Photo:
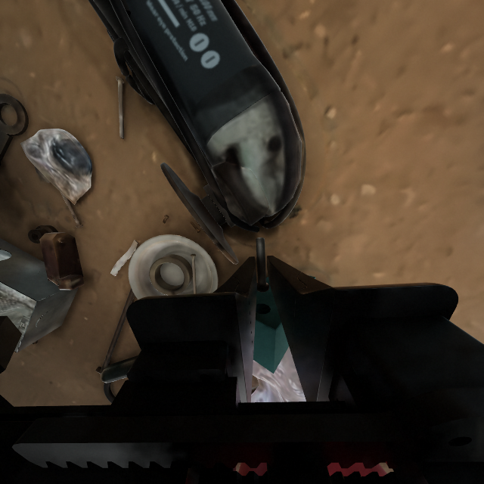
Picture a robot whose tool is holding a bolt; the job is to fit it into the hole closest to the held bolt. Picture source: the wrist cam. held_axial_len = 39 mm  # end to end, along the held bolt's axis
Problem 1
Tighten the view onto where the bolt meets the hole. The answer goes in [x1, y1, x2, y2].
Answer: [200, 250, 300, 350]
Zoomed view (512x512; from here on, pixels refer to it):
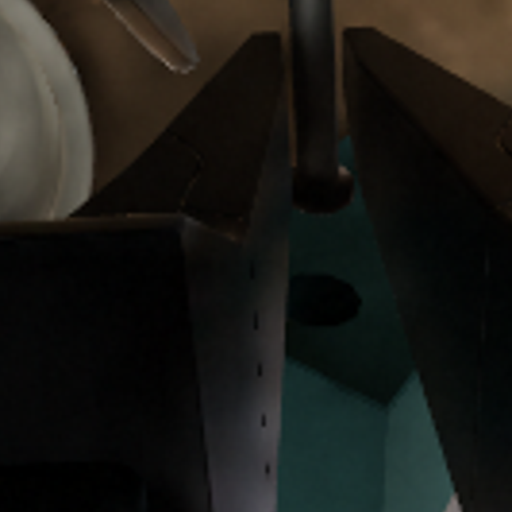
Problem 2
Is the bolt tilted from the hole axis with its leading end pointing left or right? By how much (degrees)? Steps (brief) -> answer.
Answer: Leading end at (319, 204)
20 mm back along its center line: (314, 72)
If it were straight, that would be at (323, 71)
The difference has a component of 9.6 px left
At about 7.25 px/mm, that's 9.6 / 7.25 = 1.3 mm
Its back end leans asin(1.3 / 20) = 4° that way, so its leading end points right
Answer: right, 4°
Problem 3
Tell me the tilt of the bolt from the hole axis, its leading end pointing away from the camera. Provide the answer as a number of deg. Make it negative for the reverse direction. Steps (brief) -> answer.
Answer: Leading end at (319, 204)
20 mm back along its center line: (314, 72)
If it were straight, that would be at (323, 71)
The difference has a component of 0.6 px toward the camera
At about 2.43 px/mm, that's 0.6 / 2.43 = 0.2 mm
Its back end leans asin(0.2 / 20) = 1° that way, so its leading end points away from the camera
Answer: +1
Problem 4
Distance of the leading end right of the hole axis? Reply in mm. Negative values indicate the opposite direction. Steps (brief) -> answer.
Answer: Leading end at (319, 204), hole at (317, 298)
Gap along the axis ≈ 14.7 mm
Pushed straight in, it lands at (316, 297)
Its miss has a component of 0.8 px left
Scale that way ≈ 6.85 px/mm
Offset = 0.8 / 6.85 = 0.1 mm
Answer: -0.1
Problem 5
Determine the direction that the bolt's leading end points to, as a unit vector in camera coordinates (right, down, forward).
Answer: [0.06, 0.98, 0.20]
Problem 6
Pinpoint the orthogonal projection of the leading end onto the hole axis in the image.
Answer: (320, 206)
